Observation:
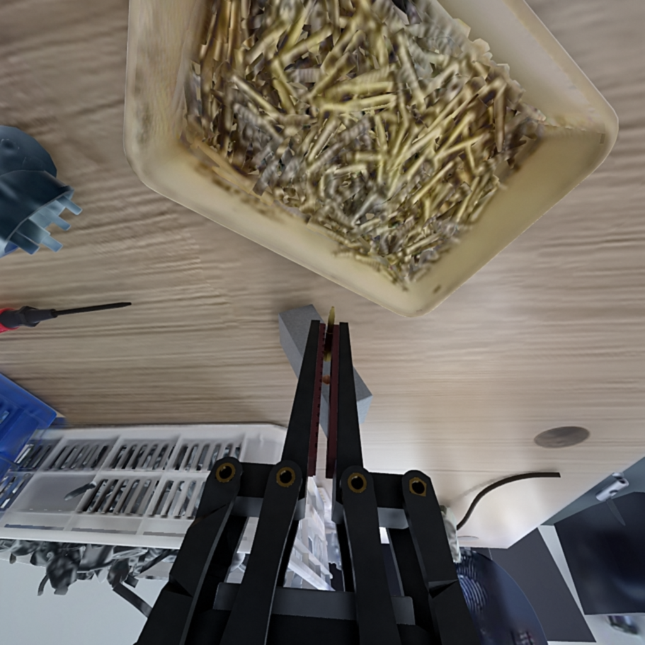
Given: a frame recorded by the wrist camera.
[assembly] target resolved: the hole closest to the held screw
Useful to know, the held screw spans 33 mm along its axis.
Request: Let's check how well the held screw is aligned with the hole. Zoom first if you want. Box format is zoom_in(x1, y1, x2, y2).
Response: zoom_in(230, 300, 370, 440)
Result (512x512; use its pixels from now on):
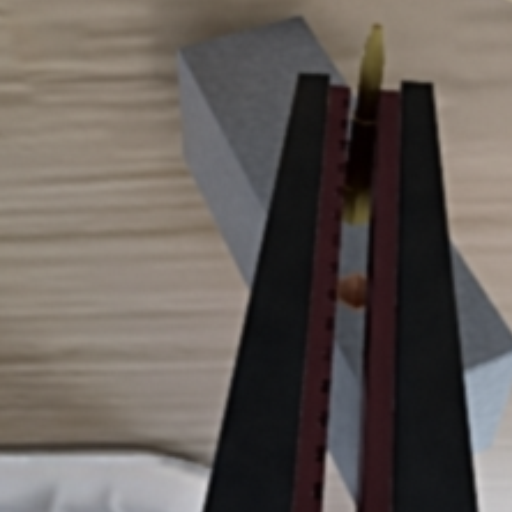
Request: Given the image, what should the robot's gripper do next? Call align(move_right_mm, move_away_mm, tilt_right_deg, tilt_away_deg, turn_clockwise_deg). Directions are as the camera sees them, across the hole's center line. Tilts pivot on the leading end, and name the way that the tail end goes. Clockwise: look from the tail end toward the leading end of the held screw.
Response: align(2.1, 7.3, 0, -16, 0)
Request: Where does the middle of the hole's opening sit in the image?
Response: [357, 291]
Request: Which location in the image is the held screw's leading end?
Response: [354, 214]
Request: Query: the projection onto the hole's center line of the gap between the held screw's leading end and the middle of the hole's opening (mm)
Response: 31.7 mm
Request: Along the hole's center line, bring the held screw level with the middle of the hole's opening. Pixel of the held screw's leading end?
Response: [341, 324]
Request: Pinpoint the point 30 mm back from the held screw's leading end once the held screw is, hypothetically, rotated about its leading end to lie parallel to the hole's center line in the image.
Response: [369, 79]
